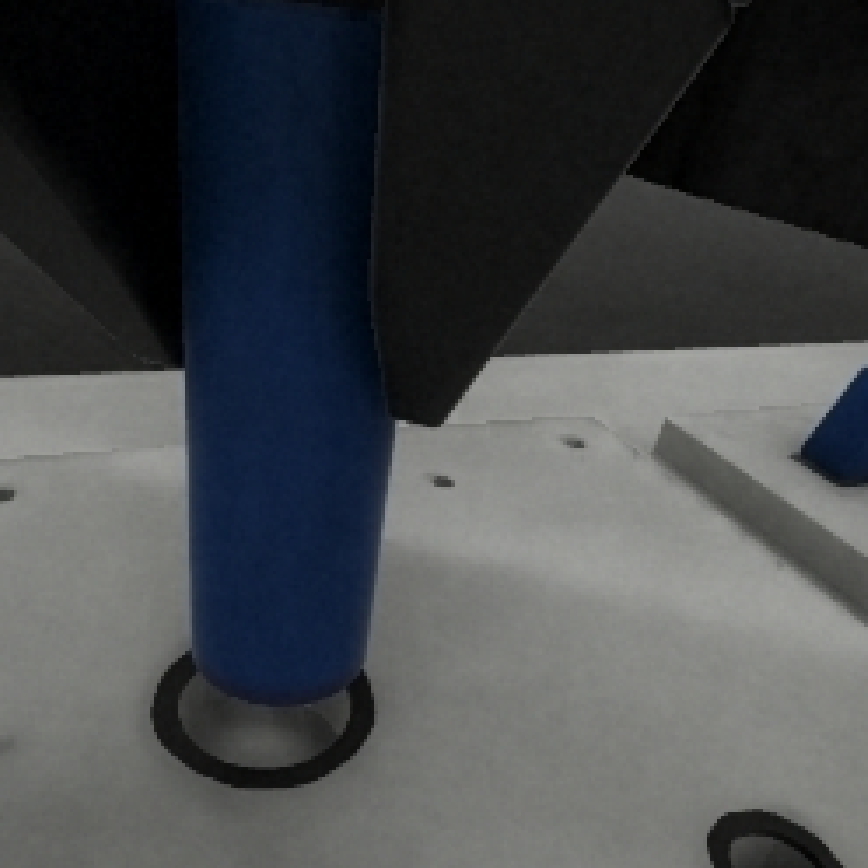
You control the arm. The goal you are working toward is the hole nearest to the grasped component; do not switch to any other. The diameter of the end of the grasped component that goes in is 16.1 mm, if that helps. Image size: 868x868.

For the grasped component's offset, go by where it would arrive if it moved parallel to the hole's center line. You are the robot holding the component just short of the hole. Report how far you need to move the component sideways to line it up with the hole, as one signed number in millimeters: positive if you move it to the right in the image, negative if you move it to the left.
-1.0 mm
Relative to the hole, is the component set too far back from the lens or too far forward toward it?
Too far forward toward the lens, 2.2 mm.
